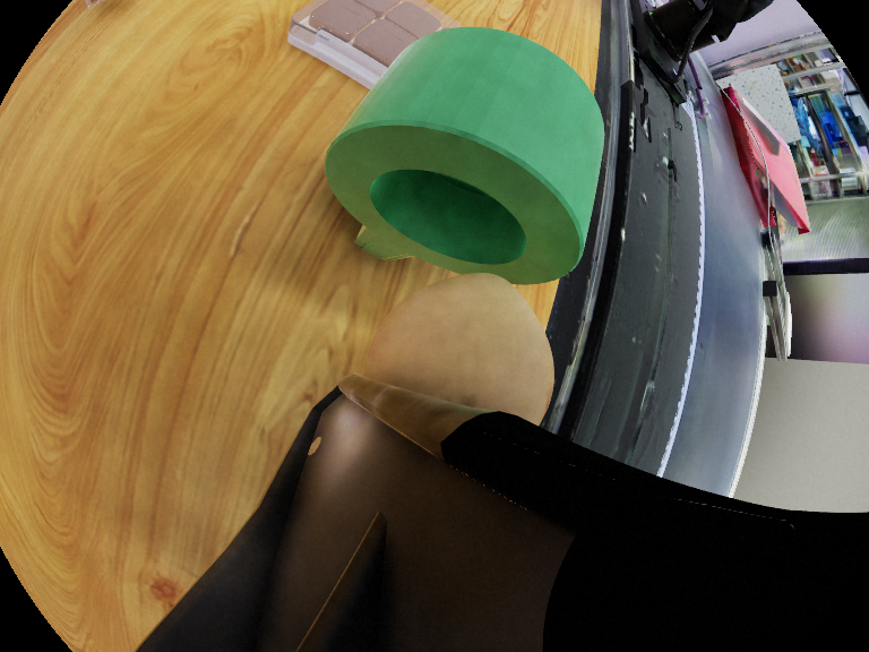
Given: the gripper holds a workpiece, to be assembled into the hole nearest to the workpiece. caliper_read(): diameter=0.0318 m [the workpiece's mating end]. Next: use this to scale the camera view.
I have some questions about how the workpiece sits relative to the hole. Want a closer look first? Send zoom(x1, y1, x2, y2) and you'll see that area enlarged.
zoom(280, 70, 780, 570)
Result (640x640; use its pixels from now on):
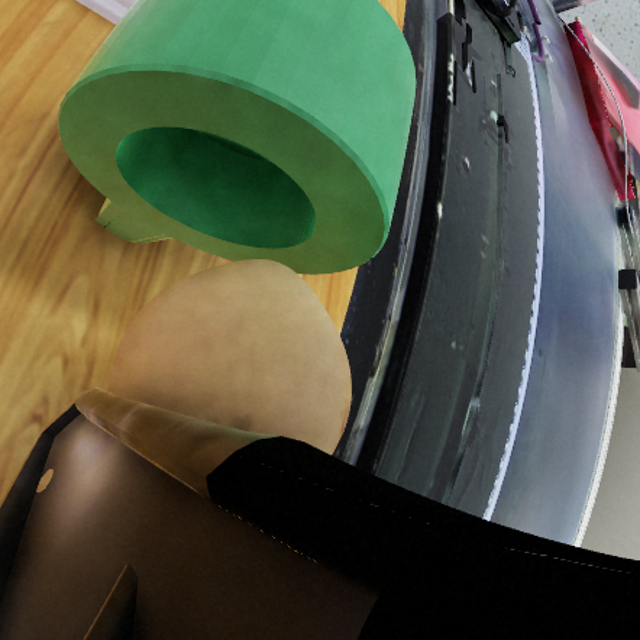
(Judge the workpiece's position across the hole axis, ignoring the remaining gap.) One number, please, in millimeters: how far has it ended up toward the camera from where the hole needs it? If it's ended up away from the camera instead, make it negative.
+2.9 mm
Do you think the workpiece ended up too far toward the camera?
Yes
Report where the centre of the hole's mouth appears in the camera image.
(212, 196)
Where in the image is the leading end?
(277, 265)
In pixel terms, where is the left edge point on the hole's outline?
(116, 163)
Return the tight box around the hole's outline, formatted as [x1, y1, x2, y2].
[116, 127, 316, 248]
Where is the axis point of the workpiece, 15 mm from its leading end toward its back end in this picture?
(240, 364)
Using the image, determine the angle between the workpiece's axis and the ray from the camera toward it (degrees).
71°
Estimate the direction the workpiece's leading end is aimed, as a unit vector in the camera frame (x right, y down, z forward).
[0.37, -0.92, 0.14]
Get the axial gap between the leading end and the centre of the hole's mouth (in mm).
7.8 mm
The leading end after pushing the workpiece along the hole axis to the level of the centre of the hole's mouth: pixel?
(293, 218)
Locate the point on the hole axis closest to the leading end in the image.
(193, 239)
